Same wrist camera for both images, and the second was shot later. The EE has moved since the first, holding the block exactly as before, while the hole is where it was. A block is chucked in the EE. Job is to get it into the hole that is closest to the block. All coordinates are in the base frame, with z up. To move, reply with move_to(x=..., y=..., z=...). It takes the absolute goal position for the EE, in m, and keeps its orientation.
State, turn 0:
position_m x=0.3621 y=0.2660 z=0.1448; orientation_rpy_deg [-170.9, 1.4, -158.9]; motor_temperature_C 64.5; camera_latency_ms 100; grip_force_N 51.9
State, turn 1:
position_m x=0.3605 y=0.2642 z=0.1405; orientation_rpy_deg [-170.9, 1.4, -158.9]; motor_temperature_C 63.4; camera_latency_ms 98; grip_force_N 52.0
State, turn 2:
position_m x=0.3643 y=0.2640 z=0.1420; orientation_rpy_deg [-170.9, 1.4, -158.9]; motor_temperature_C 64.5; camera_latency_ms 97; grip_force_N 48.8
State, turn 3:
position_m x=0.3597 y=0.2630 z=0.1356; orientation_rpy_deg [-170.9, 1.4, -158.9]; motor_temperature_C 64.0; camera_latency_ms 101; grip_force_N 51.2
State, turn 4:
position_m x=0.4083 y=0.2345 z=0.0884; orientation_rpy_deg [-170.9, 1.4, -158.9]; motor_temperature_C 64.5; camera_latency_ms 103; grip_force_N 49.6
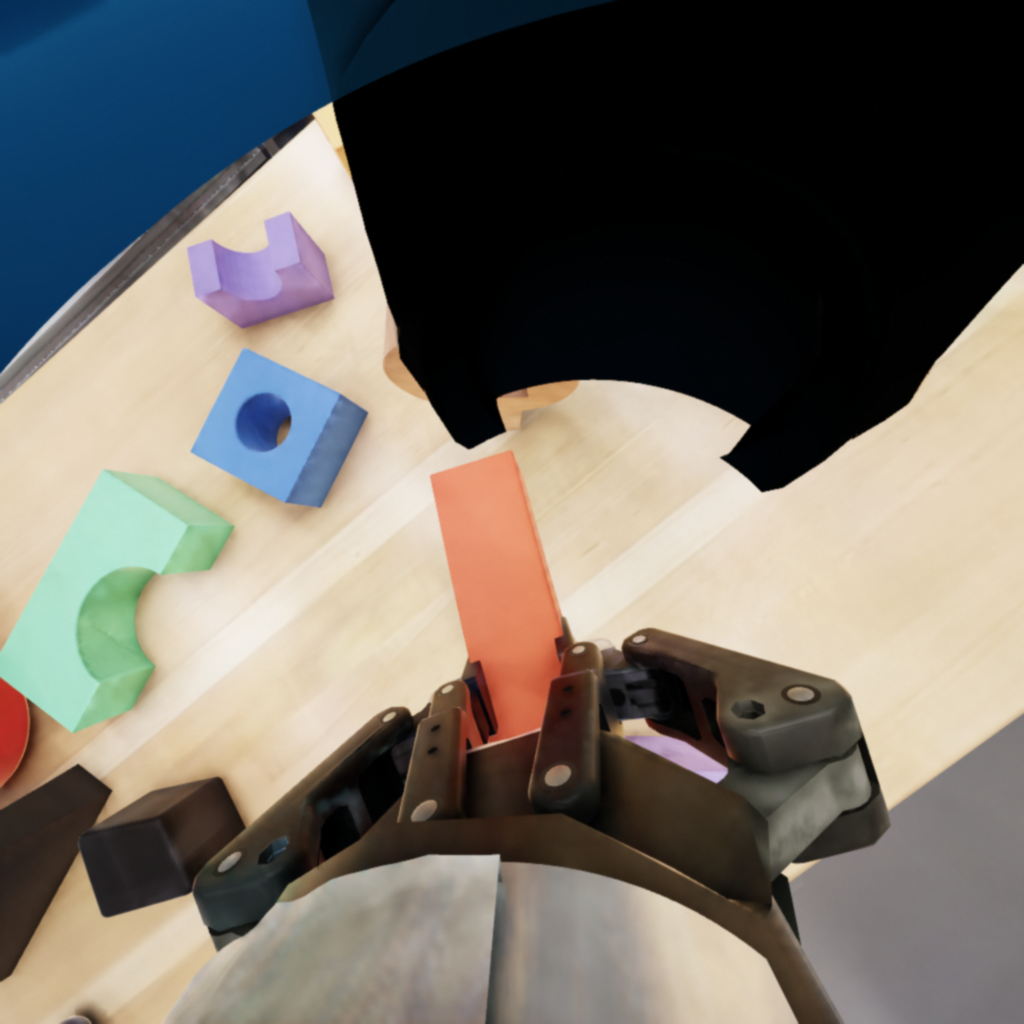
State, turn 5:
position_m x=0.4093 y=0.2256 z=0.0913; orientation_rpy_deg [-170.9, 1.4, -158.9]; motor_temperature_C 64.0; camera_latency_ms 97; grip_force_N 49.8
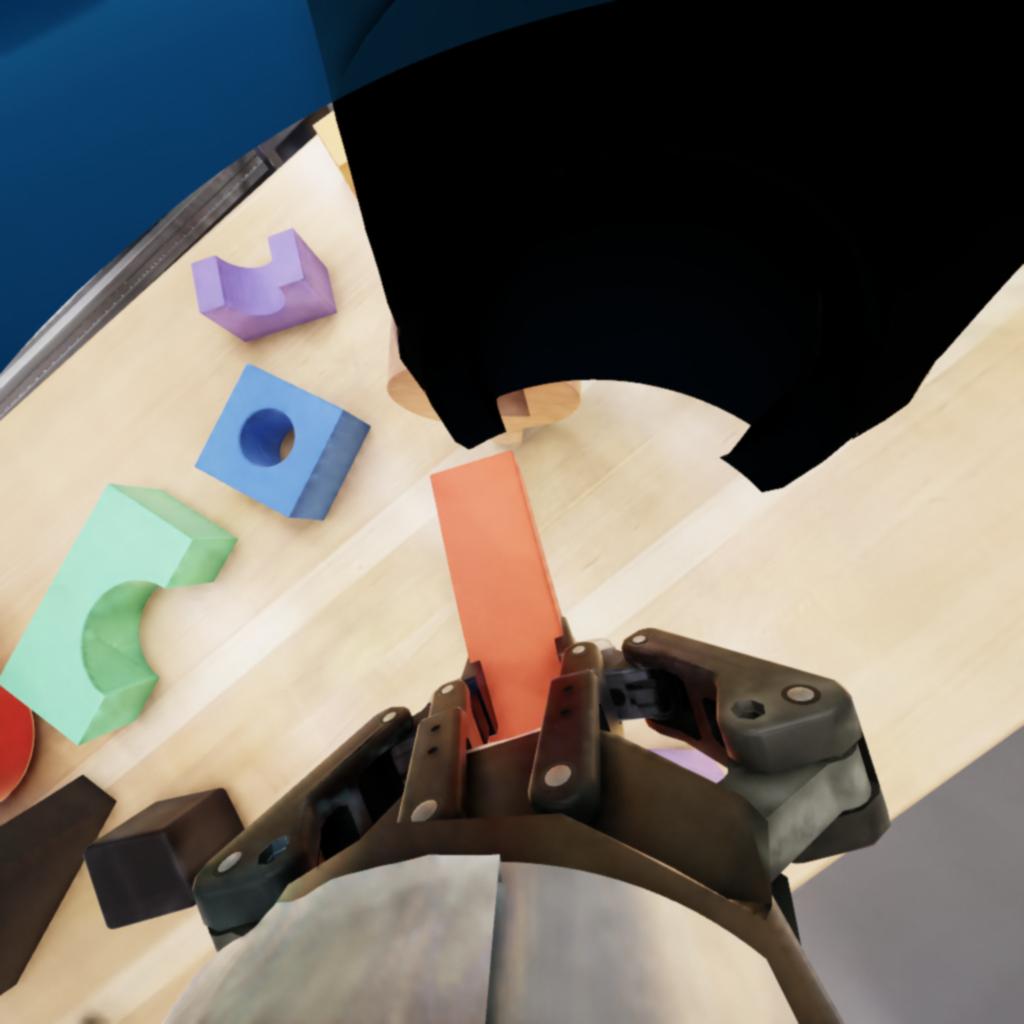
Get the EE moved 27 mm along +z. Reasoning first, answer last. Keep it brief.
Now at x=0.4093 y=0.2256 z=0.0913
Move by x=0.0000 y=0.0000 z=0.0270
x: 0.4093 + 0.0000 = 0.4093
y: 0.2256 + 0.0000 = 0.2256
z: 0.0913 + 0.0270 = 0.1183
Answer: move_to(x=0.4093, y=0.2256, z=0.1183)
